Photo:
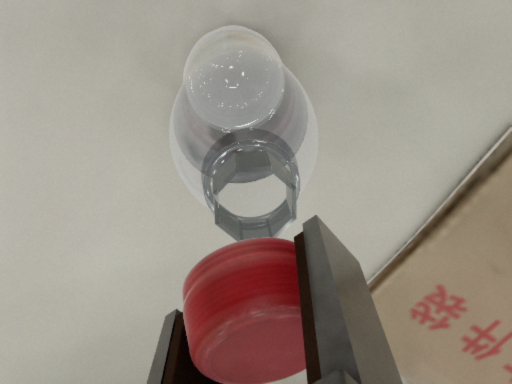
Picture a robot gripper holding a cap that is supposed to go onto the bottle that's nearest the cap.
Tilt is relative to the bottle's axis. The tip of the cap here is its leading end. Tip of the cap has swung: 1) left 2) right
1
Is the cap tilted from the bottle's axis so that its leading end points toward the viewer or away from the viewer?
Toward
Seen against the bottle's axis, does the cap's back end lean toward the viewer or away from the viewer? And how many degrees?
Away, 22 degrees
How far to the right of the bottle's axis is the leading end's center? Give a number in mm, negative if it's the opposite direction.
-3.9
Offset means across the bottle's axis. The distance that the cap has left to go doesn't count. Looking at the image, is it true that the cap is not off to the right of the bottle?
Yes
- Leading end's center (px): [251, 282]
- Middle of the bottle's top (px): [255, 205]
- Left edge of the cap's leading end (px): [183, 298]
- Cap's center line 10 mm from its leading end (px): [260, 319]
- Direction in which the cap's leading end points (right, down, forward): [-0.20, -0.68, 0.70]
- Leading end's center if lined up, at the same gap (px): [267, 279]
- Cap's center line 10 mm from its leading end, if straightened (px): [254, 308]
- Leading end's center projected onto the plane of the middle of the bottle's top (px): [242, 208]
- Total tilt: 22 degrees
